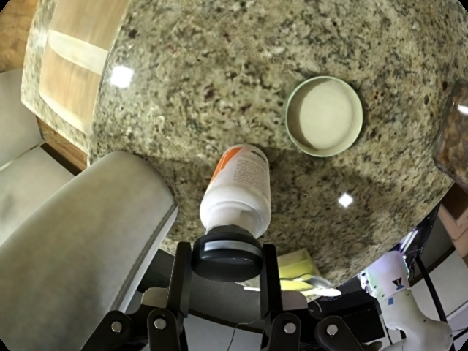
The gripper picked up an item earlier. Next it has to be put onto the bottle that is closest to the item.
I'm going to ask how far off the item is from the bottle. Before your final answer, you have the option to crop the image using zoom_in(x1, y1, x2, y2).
zoom_in(180, 180, 280, 280)
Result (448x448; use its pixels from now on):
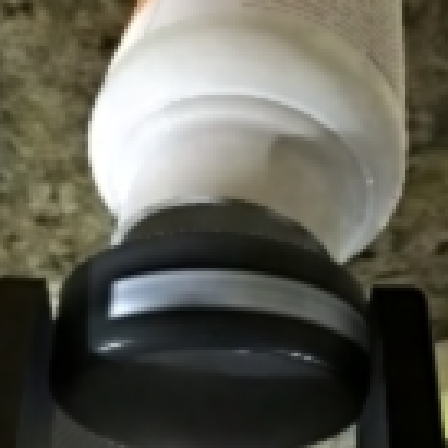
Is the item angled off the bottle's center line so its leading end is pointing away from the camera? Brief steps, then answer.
If it were straight, the item would be seen about 52° from end-on
It's seen about 61° from end-on
Its tail end leans 61 - 52 = 9° away from the camera, so its leading end points toward the camera
Answer: No
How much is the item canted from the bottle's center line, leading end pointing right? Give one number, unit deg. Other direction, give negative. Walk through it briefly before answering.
Leading end at [212, 313]
10 mm back along its center line: [211, 381]
If it were straight, that would be at [200, 374]
The difference has a component of 12.5 px right
At about 8.11 px/mm, that's 12.5 / 8.11 = 1.5 mm
Its tail end leans asin(1.5 / 10) = 9° that way, so its leading end points left
Answer: -9
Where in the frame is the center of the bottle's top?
[221, 279]
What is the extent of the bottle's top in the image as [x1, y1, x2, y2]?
[108, 196, 337, 347]
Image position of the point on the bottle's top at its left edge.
[107, 255]
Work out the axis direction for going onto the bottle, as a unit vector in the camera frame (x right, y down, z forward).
[0.13, -0.49, 0.86]
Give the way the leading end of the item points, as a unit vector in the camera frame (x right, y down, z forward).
[0.00, -0.64, 0.77]
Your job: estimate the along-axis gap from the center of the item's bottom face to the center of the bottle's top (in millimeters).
6.4 mm
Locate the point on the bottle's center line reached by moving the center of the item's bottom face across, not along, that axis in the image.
[214, 314]
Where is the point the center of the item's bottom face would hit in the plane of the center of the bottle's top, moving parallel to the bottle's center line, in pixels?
[220, 277]
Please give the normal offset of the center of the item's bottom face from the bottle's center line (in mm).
0.4 mm
